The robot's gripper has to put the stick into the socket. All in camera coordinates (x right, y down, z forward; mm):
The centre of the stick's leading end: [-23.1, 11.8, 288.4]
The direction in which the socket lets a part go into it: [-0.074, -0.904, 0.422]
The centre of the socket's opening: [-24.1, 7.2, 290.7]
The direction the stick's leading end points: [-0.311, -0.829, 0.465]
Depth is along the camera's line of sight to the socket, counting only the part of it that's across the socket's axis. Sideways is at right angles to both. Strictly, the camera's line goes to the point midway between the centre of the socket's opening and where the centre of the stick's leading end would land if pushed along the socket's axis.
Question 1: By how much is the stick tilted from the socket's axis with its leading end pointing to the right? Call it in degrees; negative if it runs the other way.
-14
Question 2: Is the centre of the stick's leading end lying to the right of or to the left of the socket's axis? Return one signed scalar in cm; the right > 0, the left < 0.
+0.06
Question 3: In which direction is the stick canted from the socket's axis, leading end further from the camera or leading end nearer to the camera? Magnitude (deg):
5 deg further
